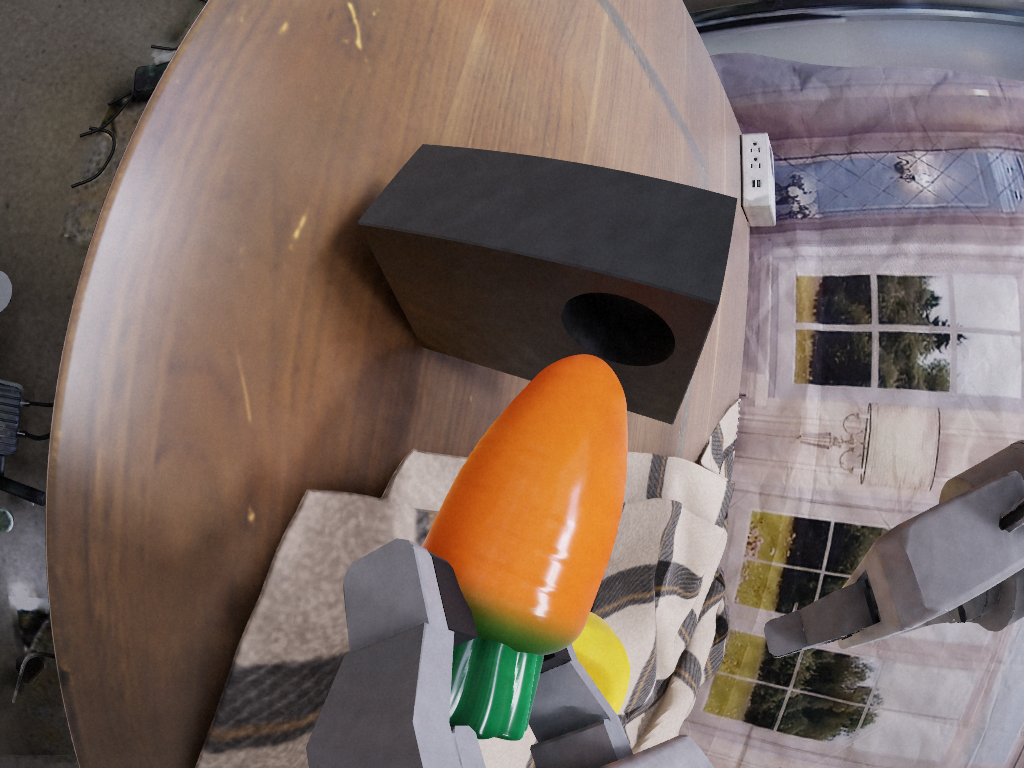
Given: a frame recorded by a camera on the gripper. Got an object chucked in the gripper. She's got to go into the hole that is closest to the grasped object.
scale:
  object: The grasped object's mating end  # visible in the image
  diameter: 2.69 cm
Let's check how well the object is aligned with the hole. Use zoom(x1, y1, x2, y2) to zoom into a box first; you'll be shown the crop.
zoom(250, 140, 870, 760)
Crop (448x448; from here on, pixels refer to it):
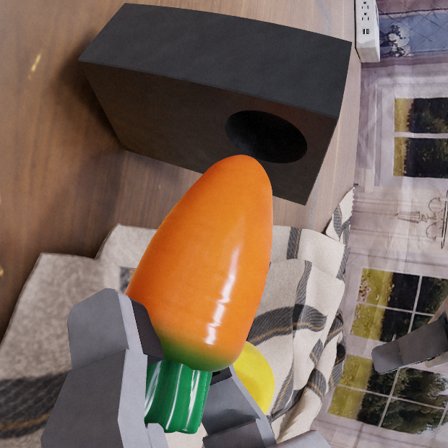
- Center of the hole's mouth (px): x=265, y=138
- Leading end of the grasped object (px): x=248, y=158
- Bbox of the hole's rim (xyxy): [224, 110, 306, 163]
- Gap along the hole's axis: 8.4 mm
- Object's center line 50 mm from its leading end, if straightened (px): x=195, y=291
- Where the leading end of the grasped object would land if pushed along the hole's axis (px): x=255, y=140
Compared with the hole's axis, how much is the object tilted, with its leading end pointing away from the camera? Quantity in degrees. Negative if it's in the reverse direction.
0
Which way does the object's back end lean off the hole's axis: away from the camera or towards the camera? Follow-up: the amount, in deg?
0 degrees
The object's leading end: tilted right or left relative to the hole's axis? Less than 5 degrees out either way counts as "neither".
neither
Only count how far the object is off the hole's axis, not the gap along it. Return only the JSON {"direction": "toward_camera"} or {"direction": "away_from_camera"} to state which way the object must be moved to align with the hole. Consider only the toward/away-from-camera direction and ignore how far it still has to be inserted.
{"direction": "toward_camera"}
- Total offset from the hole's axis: 4.3 mm
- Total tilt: 1 degree
